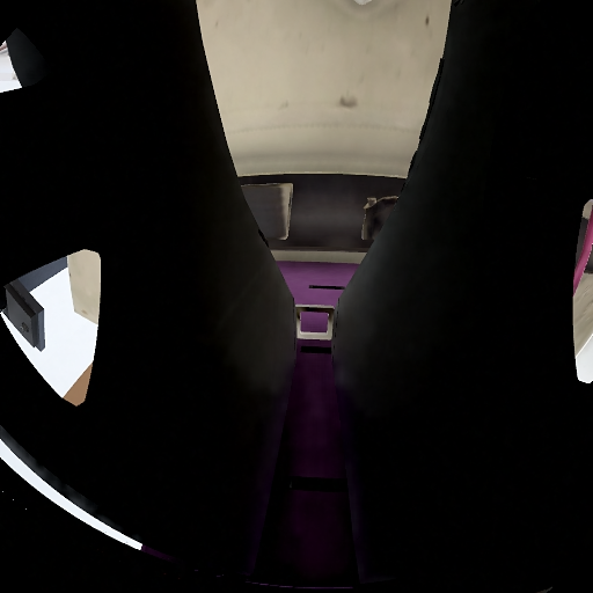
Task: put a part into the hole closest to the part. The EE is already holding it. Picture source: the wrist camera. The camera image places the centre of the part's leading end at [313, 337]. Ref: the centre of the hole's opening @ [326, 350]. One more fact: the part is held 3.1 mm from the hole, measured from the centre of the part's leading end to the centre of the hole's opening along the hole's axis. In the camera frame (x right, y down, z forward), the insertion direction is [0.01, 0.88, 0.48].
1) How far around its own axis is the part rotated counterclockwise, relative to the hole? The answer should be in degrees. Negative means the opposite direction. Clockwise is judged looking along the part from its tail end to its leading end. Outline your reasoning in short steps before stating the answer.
Across its leading end, its midline runs from [294, 337] to [332, 338]
Matched to the hole, that would run from [294, 336] to [332, 338]
So it's rolled about 1° counterclockwise
=> 1
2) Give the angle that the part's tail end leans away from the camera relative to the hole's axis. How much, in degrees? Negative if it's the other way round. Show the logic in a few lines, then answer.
If it were straight, the part would be seen about 52° from end-on
It's seen about 54° from end-on
Its tail end leans 54 - 52 = 2° farther from the camera, so its leading end points closer to the camera
=> 2
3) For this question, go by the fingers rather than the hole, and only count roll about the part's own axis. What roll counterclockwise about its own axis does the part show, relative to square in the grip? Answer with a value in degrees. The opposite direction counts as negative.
-1
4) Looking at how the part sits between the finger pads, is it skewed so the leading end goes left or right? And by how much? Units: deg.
Left, 1 deg
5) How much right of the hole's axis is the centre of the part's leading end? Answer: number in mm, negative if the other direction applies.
-5.1
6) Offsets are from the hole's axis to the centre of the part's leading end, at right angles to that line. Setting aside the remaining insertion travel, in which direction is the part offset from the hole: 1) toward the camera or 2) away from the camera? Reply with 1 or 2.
2
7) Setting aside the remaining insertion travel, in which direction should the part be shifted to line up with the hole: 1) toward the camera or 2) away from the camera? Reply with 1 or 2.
1
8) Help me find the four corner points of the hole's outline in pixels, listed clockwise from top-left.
[306, 346], [347, 348], [347, 353], [305, 352]
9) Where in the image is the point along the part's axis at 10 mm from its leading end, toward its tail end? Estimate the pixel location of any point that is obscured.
[314, 314]
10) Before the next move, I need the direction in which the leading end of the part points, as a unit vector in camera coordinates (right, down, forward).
[0.00, 0.89, 0.46]
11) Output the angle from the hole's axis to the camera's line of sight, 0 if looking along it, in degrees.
50 deg
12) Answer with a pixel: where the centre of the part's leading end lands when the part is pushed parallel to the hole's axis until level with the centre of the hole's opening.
[313, 344]
